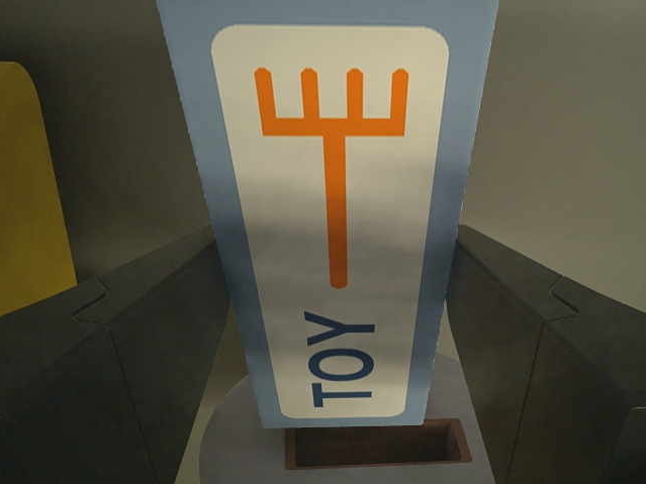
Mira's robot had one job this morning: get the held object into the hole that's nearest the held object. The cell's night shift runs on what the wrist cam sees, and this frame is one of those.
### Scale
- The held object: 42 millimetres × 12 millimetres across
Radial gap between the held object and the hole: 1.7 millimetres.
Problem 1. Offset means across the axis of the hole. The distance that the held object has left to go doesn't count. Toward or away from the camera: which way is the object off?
Toward the camera
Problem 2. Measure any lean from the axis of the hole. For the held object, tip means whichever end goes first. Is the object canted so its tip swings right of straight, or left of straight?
Right
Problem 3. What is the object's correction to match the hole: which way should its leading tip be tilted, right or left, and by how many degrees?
Left, 2 degrees
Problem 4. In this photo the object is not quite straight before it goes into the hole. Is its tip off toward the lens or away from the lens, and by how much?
Away from the lens, 20°
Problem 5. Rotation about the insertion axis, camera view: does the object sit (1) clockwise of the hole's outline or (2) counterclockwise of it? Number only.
1
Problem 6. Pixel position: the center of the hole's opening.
(377, 442)
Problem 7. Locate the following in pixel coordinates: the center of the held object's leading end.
(343, 407)
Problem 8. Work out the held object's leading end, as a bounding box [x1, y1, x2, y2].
[262, 386, 423, 429]
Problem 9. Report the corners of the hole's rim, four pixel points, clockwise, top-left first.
(294, 425), (450, 420), (462, 460), (295, 467)
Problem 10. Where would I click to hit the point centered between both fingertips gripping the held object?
(349, 240)
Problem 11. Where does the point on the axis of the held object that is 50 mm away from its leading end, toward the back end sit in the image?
(339, 294)
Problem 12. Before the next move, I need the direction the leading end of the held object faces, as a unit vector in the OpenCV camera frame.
[-0.04, 0.60, 0.80]
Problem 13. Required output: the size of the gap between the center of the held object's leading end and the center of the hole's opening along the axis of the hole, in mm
13 mm
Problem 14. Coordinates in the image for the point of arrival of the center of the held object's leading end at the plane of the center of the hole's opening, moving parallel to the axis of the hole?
(341, 442)
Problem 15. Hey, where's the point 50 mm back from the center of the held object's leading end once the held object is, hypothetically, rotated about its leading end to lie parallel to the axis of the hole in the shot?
(353, 242)
